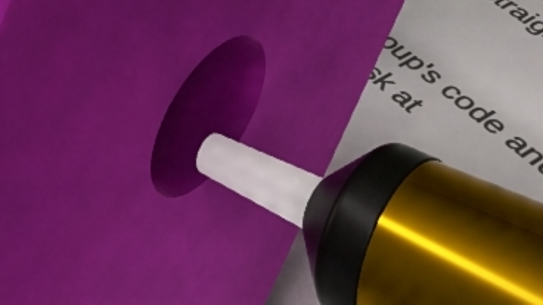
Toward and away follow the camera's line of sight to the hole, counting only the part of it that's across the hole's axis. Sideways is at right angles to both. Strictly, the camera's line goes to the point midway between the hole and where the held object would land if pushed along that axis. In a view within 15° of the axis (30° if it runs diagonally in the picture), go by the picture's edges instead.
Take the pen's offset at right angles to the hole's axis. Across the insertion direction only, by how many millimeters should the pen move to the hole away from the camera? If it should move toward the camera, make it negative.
+1.9 mm

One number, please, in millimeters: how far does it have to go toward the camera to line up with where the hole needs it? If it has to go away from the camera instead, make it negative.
-1.9 mm

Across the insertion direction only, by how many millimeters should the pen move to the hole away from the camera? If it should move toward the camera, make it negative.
+1.9 mm

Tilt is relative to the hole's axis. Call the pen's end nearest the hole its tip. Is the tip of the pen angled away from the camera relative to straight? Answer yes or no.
yes

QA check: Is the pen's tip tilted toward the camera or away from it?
The tip is tilted 7° away from the camera.

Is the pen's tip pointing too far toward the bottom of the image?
Yes

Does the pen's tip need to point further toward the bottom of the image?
No

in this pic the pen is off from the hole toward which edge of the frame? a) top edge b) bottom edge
b
